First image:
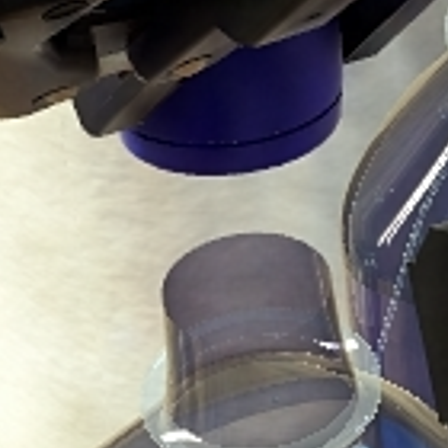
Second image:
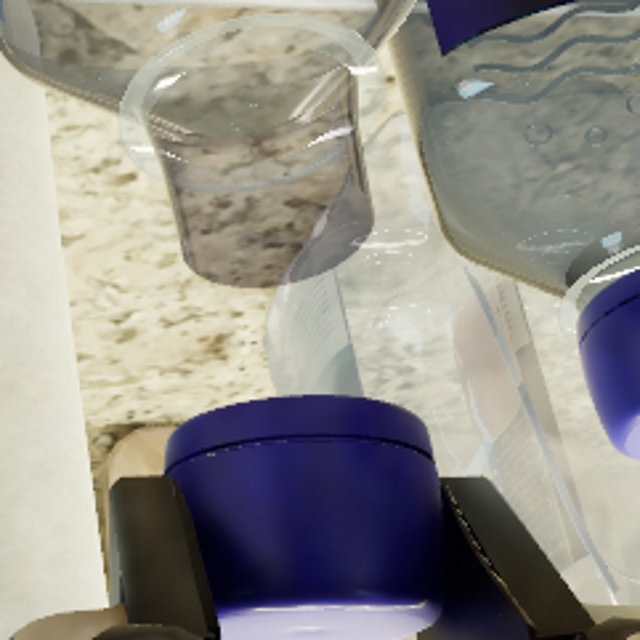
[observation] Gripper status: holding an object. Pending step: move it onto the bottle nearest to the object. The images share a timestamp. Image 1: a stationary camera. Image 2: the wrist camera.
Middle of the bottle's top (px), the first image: (246, 286)
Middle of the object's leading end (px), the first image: (230, 125)
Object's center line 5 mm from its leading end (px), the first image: (226, 91)
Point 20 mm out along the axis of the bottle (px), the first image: (231, 169)
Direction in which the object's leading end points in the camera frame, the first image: [0.07, 0.85, 0.53]
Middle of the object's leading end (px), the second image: (295, 434)
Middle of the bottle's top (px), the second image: (277, 236)
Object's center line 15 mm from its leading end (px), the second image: (303, 567)
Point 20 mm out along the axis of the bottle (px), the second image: (308, 384)
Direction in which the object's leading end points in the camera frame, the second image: [-0.02, -0.95, 0.32]
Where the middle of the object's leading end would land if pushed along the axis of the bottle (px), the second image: (258, 250)
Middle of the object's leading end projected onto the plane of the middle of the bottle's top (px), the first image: (249, 270)
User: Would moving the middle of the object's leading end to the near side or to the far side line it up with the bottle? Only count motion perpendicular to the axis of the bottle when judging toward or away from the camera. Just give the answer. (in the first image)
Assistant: Near side
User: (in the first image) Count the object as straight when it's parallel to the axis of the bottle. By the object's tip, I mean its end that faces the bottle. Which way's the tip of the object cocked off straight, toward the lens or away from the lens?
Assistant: Toward
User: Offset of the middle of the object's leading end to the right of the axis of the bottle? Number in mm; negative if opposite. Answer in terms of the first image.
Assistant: 0.7
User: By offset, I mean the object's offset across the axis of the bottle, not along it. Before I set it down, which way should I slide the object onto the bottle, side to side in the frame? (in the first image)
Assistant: Left
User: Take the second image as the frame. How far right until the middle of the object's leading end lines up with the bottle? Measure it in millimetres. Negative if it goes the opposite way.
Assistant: 2.5
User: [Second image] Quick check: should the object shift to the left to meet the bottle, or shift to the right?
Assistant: It should shift to the right.
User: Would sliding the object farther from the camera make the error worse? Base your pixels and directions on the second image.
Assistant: Yes
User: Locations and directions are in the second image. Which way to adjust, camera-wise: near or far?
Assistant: Near.
